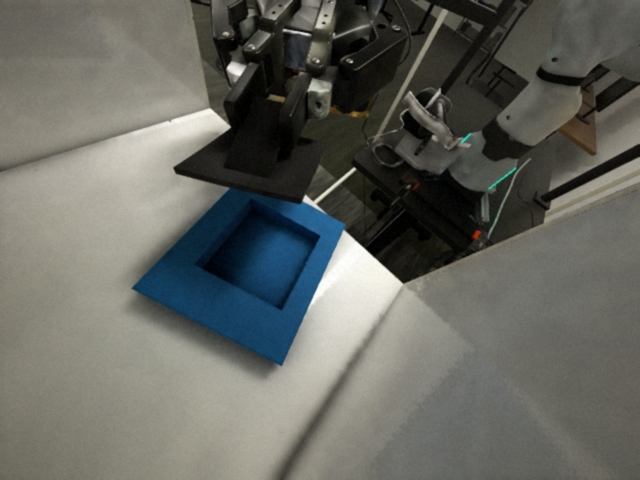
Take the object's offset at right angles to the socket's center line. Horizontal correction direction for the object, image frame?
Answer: right

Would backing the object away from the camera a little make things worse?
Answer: Yes

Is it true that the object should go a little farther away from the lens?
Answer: No

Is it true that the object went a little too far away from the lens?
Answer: Yes

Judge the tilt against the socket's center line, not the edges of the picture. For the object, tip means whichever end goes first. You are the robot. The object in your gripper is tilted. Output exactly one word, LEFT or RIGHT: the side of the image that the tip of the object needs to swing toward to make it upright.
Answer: LEFT

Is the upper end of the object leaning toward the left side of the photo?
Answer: Yes

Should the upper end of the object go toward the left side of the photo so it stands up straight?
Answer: No

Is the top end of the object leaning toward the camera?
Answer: No

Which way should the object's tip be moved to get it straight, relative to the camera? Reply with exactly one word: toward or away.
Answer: away

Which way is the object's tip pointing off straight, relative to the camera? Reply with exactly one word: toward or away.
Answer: toward

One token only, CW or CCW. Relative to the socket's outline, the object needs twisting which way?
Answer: CW
